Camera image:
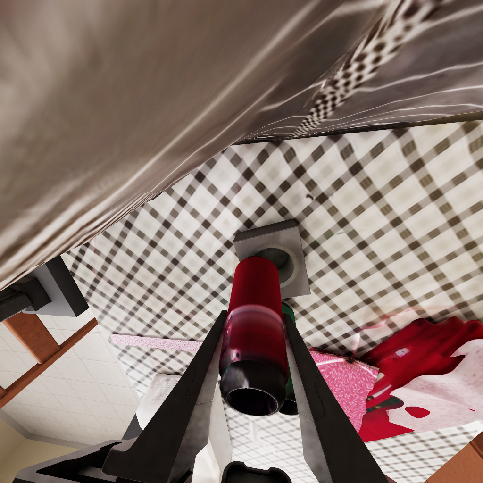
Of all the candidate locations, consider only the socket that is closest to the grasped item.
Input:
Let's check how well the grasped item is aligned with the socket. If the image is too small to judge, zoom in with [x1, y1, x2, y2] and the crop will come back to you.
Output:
[160, 220, 420, 480]
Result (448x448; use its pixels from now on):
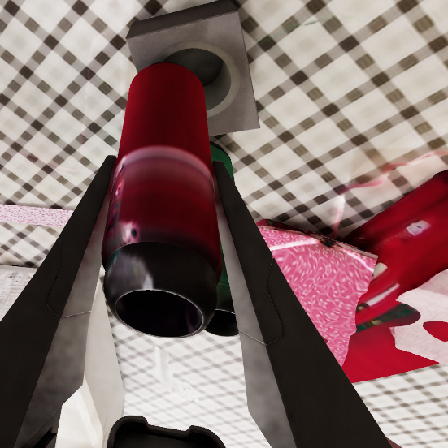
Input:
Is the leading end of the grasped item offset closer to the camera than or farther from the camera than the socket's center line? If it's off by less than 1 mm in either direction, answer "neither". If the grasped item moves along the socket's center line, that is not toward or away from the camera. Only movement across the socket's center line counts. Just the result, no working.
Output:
Farther
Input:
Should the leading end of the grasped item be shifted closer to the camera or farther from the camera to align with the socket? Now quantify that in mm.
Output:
Closer, 3.1 mm
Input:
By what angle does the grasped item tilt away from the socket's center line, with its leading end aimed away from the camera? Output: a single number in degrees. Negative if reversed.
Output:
-1
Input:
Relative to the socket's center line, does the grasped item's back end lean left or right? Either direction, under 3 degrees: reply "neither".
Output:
neither
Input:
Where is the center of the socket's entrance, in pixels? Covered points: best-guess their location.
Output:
[192, 82]
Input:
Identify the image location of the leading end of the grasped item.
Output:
[166, 89]
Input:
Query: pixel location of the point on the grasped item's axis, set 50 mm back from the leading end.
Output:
[164, 143]
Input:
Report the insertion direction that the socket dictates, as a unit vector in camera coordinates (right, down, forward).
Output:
[0.12, -0.36, 0.92]
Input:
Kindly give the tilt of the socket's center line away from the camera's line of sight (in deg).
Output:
31 degrees
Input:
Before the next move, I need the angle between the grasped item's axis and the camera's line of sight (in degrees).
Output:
33 degrees
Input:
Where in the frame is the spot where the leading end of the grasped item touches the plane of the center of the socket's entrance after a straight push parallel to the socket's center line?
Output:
[166, 86]
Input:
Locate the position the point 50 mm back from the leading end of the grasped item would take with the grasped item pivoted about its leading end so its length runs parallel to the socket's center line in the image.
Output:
[164, 142]
